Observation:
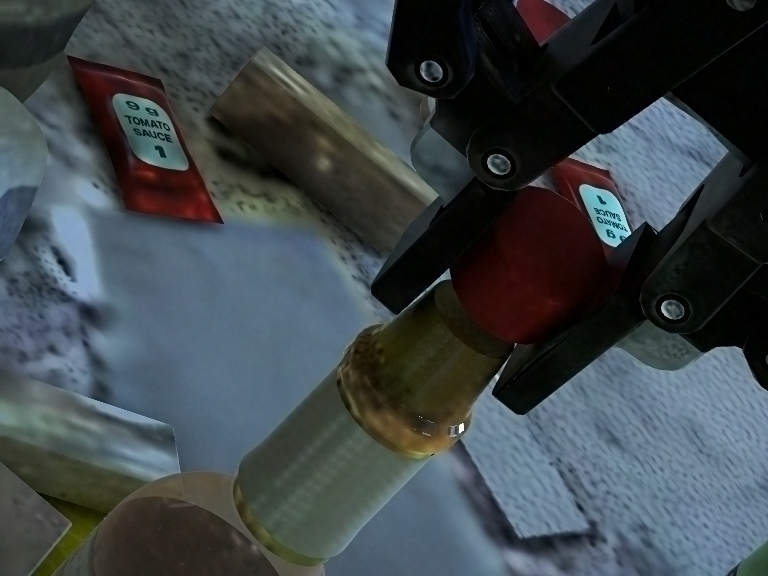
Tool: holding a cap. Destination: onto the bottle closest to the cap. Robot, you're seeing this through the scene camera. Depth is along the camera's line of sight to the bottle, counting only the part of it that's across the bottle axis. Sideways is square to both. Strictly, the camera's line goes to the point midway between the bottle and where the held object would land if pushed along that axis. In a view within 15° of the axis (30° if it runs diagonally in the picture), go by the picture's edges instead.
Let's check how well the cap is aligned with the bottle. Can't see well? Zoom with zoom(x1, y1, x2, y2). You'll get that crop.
zoom(390, 190, 630, 430)
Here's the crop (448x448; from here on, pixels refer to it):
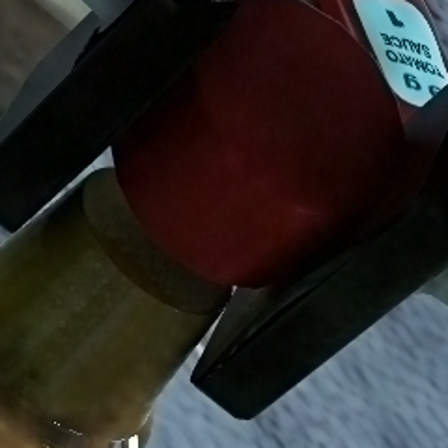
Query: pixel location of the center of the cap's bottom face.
(215, 178)
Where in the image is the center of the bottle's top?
(158, 239)
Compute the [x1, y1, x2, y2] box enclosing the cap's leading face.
[111, 69, 317, 289]
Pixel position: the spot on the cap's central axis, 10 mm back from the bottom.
(274, 126)
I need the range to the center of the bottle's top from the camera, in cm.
40.9 cm
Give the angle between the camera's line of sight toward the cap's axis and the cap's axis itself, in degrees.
47
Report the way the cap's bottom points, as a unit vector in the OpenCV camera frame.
[-0.51, 0.48, 0.72]
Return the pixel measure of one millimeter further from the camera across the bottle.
5.2
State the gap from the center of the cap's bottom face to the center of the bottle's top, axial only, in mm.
8.0
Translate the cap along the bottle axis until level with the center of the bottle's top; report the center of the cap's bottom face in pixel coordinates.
(164, 231)
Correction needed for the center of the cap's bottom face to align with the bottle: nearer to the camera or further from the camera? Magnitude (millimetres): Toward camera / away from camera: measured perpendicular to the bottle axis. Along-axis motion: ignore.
2.0 mm nearer
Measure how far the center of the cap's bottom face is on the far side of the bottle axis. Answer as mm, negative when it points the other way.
2.0
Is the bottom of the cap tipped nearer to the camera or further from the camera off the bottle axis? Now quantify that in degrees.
15° further
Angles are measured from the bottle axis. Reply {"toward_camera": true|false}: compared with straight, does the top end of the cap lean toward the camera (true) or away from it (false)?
{"toward_camera": true}
